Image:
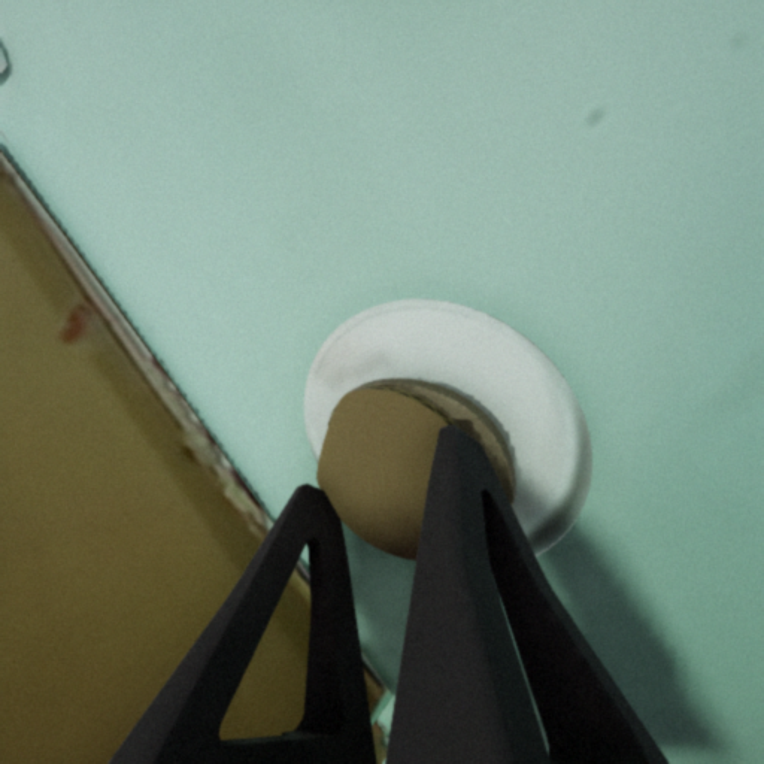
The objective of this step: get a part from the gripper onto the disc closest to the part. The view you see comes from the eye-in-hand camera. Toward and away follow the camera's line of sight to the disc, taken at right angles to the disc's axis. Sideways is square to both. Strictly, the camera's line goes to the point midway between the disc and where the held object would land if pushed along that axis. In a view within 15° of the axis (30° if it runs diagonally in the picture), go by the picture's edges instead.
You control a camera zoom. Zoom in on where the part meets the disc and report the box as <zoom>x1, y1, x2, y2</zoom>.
<zoom>170, 210, 570, 610</zoom>
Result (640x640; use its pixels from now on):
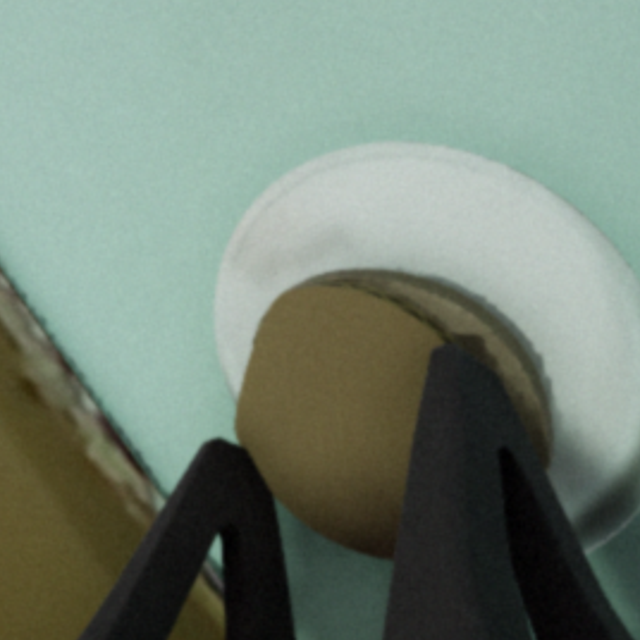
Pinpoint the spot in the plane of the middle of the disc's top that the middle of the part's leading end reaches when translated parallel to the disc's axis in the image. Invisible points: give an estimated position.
(360, 418)
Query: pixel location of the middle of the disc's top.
(383, 419)
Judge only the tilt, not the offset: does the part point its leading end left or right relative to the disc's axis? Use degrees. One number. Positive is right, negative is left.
0
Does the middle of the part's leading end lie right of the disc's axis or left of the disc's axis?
Left
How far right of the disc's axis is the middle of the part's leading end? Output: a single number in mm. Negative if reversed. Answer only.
-3.2
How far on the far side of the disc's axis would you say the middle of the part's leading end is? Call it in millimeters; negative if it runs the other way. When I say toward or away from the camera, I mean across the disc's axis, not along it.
3.3
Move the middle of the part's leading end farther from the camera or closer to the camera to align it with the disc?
Closer
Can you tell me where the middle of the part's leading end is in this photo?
(356, 422)
